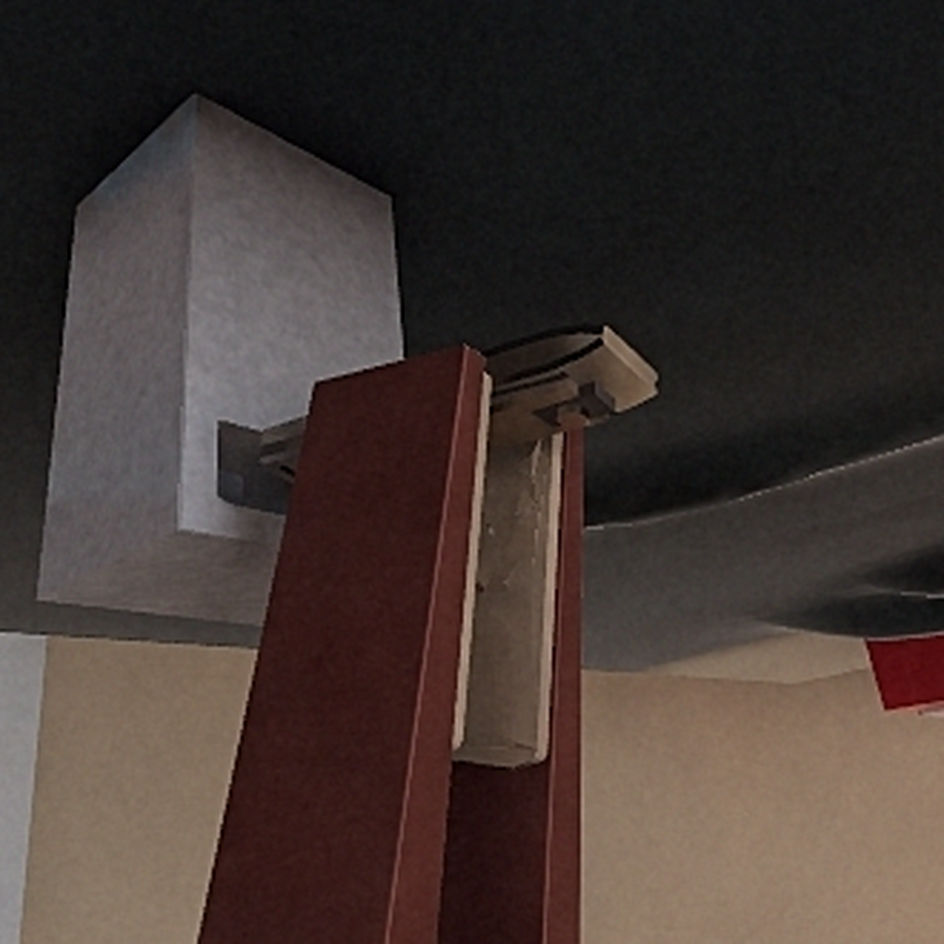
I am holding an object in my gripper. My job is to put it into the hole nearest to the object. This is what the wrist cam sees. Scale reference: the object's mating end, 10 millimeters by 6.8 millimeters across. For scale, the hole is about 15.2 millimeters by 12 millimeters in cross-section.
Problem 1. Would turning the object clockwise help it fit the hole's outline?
No.
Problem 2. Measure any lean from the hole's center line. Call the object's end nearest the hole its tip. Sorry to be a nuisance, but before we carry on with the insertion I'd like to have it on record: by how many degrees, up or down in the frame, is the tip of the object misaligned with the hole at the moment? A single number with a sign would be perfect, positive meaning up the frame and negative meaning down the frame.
+9°
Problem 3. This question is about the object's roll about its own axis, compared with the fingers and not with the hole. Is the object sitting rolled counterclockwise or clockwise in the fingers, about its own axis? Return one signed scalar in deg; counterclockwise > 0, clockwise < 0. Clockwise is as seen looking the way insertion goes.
-6
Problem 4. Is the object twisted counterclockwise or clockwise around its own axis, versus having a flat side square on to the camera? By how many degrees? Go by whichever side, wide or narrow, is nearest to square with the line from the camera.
34° clockwise
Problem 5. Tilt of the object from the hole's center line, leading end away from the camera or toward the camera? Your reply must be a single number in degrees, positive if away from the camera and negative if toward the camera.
0
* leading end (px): (282, 461)
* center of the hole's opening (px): (262, 470)
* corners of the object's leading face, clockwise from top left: (262, 428), (310, 455), (303, 494), (252, 467)
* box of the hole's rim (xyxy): [216, 419, 306, 520]
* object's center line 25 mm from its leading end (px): (420, 425)
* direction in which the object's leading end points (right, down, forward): [-0.77, 0.23, 0.59]
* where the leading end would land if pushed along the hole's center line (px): (263, 471)
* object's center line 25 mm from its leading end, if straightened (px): (407, 397)
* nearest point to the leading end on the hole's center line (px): (282, 460)
